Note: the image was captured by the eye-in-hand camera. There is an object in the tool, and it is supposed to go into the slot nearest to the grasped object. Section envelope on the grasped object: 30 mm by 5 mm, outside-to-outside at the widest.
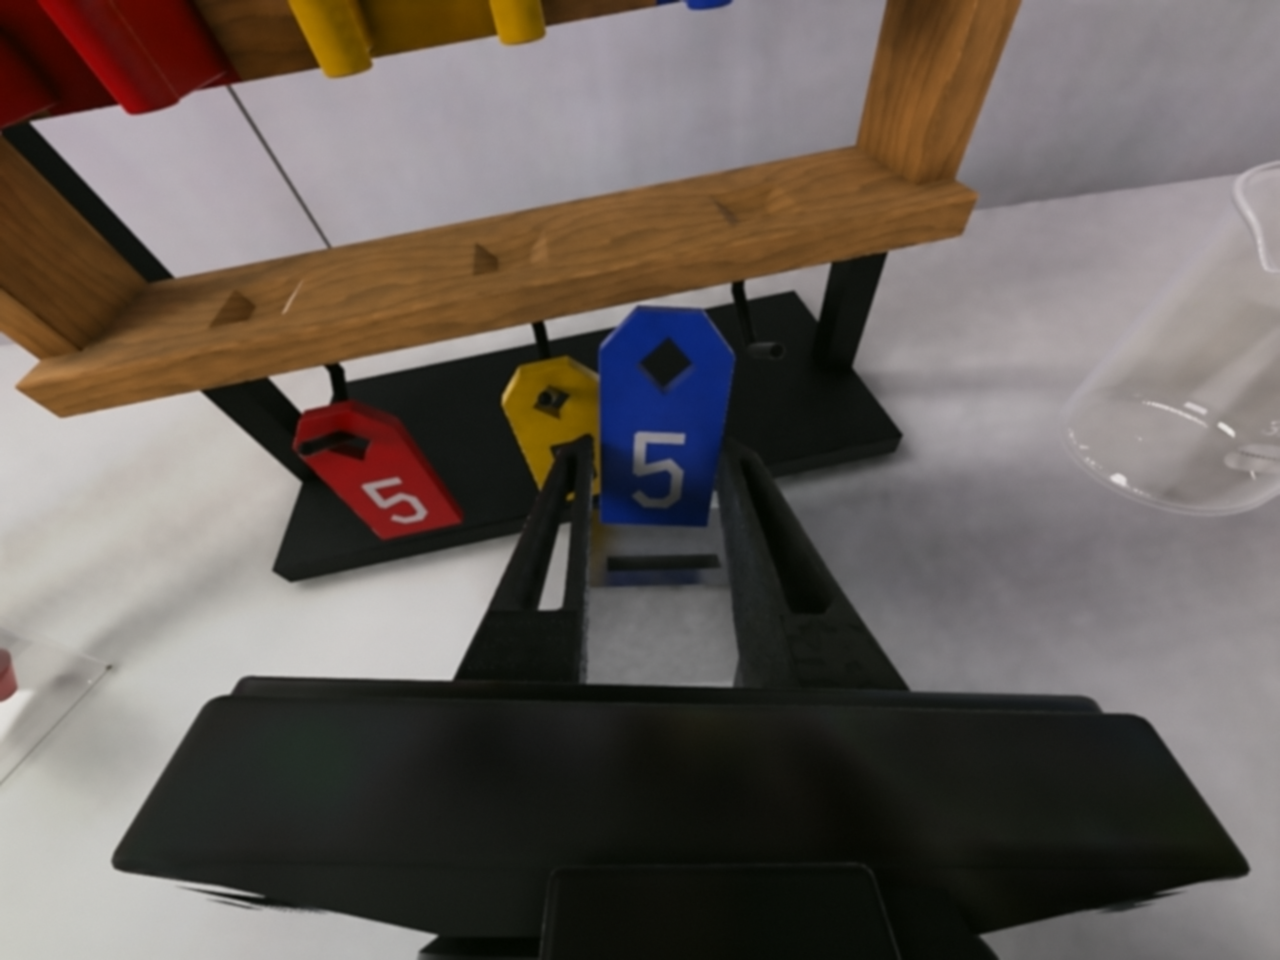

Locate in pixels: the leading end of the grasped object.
(653, 520)
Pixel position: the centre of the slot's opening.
(663, 562)
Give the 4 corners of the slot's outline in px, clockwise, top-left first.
(606, 556), (717, 553), (722, 568), (606, 571)
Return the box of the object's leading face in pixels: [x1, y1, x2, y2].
[600, 512, 707, 528]
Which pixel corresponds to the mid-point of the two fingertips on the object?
(658, 453)
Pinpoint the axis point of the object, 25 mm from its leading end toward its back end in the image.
(659, 443)
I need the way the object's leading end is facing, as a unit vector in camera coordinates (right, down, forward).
[-0.04, 0.83, 0.56]
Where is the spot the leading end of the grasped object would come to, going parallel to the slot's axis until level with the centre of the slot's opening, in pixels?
(652, 541)
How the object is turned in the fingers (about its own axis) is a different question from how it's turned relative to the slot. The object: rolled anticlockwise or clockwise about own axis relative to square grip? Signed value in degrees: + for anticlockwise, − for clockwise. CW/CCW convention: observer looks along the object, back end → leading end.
-1.0
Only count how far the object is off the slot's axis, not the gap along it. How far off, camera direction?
8.9 mm too far from the camera.
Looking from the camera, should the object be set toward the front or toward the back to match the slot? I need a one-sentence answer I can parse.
It should be set toward the front.
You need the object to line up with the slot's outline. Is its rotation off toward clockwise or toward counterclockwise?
It's off toward clockwise.
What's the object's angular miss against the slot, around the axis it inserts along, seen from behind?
4.7 degrees clockwise
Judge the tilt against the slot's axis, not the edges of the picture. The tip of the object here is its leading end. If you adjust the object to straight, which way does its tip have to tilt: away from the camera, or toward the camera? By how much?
Toward the camera, 4.2 degrees
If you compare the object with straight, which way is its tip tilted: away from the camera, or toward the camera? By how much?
Away from the camera, 4.2 degrees
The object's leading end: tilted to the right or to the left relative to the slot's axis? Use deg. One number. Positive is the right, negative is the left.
-0.9
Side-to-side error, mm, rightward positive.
-3.5 mm
